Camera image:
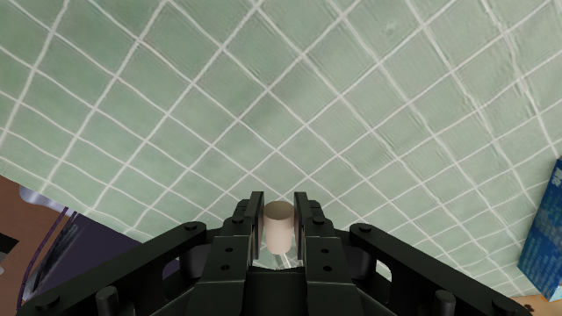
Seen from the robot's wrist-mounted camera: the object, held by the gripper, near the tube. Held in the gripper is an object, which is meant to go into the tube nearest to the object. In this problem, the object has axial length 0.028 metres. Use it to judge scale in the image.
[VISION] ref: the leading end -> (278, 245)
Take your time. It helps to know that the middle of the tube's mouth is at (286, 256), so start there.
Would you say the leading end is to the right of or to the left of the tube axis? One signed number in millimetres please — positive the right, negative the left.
-2.2

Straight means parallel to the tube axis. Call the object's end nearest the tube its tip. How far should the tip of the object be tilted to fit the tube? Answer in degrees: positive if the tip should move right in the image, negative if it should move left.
+16°

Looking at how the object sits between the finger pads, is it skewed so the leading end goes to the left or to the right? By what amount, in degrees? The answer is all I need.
0°

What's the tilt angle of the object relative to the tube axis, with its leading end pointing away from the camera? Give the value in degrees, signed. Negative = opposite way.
-7

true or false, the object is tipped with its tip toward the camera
true

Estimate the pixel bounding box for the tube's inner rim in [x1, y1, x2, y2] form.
[273, 245, 299, 268]

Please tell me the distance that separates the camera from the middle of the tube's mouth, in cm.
18.9 cm

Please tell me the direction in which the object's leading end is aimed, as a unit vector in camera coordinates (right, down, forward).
[-0.01, 0.90, 0.43]

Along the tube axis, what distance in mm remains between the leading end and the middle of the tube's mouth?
13.2 mm

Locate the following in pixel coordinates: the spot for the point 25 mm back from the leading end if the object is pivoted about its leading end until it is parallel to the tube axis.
(268, 220)

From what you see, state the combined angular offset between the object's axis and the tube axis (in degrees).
18°
